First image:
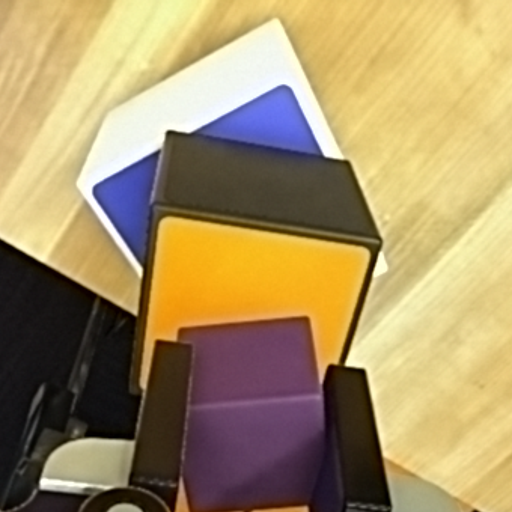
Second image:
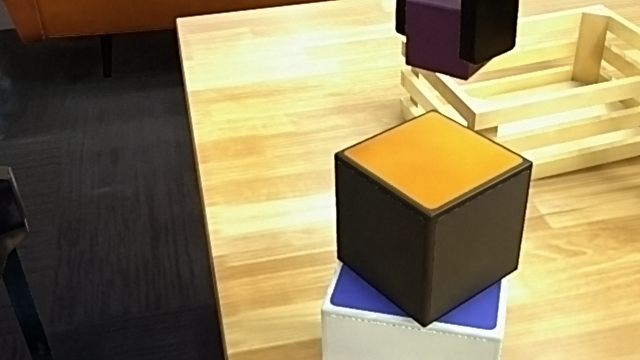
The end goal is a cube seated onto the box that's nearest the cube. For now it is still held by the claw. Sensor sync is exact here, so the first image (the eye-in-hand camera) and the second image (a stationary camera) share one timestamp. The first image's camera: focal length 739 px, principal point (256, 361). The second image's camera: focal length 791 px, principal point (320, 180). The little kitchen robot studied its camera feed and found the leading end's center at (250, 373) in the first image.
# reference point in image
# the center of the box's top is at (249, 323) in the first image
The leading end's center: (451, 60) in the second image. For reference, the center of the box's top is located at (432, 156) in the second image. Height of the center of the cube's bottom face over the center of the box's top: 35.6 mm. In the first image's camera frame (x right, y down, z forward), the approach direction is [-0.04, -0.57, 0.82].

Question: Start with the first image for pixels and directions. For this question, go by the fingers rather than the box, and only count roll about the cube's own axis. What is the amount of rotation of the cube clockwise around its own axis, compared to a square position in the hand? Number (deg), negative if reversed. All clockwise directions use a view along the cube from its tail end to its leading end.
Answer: -16

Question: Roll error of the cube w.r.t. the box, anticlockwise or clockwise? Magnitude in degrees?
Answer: 16° anticlockwise

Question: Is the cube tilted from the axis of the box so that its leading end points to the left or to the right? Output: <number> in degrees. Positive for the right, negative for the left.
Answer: 1

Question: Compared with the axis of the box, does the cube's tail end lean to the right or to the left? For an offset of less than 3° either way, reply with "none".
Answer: none

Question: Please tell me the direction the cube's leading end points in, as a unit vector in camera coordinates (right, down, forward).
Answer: [-0.02, -0.57, 0.82]

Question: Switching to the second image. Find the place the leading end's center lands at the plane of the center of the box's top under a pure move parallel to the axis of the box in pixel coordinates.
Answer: (446, 143)

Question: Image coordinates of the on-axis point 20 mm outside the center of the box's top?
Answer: (434, 110)

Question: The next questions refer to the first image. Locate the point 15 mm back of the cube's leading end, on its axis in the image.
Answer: (251, 422)

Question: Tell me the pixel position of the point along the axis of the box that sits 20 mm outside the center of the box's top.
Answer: (251, 371)

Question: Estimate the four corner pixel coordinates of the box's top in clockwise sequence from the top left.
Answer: (150, 203), (385, 240), (329, 421), (128, 396)

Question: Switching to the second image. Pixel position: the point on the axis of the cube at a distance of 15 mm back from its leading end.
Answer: (453, 21)

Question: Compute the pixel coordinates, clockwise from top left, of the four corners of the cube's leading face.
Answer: (403, 65), (438, 40), (499, 55), (466, 82)

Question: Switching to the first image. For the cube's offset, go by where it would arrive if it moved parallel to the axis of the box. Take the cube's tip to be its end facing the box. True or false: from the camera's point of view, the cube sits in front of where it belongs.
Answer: True

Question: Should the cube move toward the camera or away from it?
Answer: away

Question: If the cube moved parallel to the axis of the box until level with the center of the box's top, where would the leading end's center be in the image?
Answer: (245, 285)

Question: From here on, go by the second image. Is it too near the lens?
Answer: No

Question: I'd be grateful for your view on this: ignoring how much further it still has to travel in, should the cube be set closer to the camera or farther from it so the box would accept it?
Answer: closer
